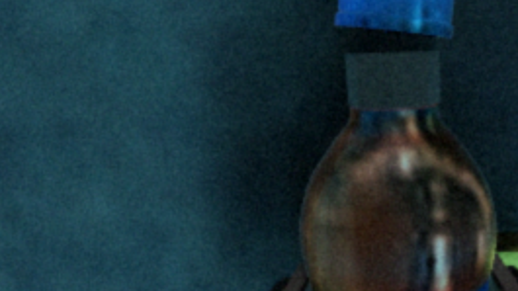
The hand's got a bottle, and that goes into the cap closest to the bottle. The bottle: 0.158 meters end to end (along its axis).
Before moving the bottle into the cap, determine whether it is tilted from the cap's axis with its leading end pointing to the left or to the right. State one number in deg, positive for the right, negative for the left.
-7
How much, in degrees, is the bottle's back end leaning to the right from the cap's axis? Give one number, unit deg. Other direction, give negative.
7
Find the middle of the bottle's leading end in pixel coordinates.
(392, 52)
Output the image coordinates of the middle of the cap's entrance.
(394, 31)
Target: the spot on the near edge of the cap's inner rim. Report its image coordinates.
(394, 30)
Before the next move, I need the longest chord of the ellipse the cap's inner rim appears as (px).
102 px
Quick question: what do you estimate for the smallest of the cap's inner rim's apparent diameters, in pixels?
3 px
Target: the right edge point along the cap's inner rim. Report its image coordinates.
(444, 37)
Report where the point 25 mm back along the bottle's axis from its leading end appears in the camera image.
(395, 142)
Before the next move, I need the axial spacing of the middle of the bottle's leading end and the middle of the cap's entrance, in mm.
5.3 mm
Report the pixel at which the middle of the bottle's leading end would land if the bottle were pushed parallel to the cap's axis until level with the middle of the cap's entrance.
(394, 31)
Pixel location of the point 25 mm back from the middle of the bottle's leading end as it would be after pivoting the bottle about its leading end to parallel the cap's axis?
(384, 141)
